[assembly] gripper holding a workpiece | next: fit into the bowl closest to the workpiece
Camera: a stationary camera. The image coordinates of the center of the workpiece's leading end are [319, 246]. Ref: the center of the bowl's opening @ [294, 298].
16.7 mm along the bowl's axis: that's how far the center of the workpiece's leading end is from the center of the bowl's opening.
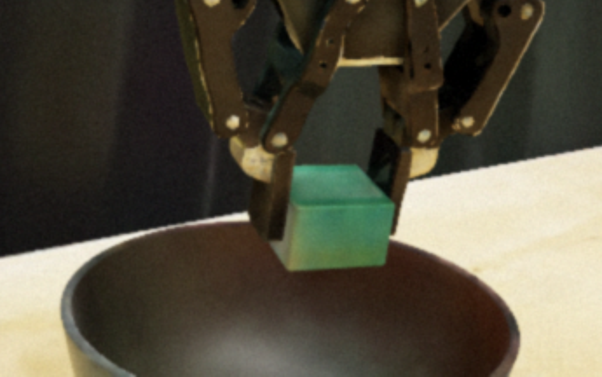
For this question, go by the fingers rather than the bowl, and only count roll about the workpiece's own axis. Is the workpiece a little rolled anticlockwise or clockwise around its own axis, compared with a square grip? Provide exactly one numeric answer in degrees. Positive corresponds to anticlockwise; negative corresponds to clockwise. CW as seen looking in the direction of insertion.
-1
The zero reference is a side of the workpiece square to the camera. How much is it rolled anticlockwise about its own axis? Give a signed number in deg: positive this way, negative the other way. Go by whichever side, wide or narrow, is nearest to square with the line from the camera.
25
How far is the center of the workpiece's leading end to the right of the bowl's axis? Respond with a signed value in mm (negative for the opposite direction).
7.7
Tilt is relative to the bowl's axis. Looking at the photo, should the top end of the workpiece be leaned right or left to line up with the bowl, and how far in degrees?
Left, 3°
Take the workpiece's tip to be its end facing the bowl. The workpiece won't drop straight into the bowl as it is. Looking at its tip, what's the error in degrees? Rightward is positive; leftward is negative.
-3°
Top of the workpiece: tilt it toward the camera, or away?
Away
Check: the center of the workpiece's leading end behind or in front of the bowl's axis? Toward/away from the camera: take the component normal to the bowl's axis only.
Behind
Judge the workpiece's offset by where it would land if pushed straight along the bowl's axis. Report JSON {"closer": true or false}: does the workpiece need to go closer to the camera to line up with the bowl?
{"closer": true}
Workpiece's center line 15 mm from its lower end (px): [325, 210]
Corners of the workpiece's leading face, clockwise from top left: [255, 226], [347, 222], [385, 267], [287, 273]
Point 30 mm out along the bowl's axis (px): [301, 221]
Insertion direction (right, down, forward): [-0.10, 0.99, 0.13]
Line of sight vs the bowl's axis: 67°
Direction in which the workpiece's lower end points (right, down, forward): [-0.15, 0.96, 0.23]
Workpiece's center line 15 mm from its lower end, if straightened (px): [323, 208]
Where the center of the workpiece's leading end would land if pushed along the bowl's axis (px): [315, 287]
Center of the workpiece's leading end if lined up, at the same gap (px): [298, 256]
